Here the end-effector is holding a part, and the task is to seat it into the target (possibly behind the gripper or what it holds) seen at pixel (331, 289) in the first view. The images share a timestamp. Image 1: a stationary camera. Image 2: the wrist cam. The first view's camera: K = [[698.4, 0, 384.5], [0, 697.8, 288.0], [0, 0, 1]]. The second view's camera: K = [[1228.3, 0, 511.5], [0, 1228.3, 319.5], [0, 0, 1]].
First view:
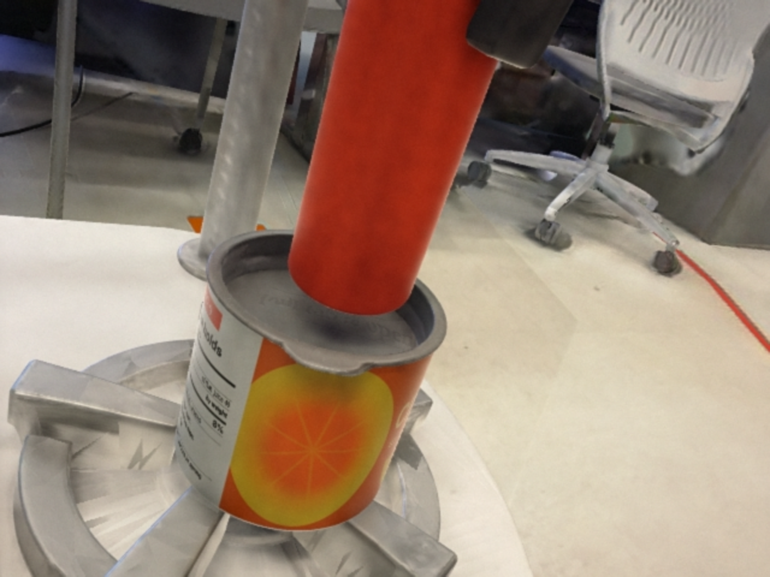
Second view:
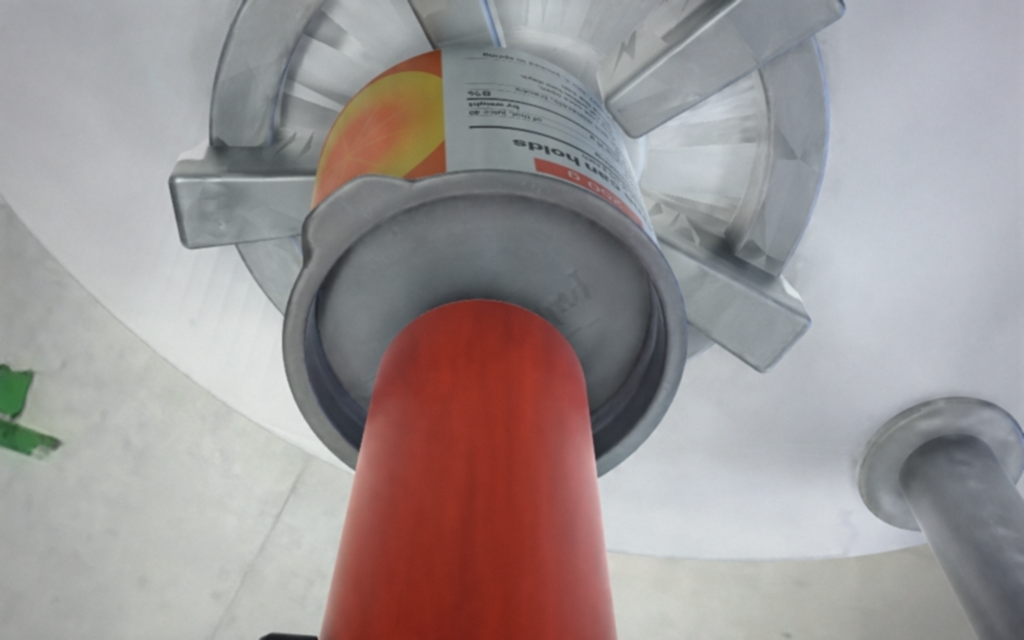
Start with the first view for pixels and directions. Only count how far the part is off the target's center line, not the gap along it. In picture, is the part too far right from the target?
Yes

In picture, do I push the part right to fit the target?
No
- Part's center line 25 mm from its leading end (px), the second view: [476, 473]
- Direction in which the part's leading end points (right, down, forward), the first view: [-0.27, 0.78, 0.56]
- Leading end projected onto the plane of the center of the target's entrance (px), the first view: [346, 286]
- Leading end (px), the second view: [480, 391]
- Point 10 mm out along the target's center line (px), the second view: [488, 389]
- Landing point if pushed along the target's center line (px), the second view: [480, 380]

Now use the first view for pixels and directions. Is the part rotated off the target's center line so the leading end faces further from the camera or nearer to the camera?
Further
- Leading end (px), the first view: [349, 277]

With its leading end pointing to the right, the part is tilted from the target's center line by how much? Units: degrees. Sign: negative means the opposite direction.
2

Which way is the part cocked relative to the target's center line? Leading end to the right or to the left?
Right

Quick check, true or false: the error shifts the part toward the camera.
False

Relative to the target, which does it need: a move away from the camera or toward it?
toward
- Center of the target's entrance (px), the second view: [486, 353]
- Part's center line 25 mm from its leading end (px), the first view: [373, 198]
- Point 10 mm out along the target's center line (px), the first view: [341, 257]
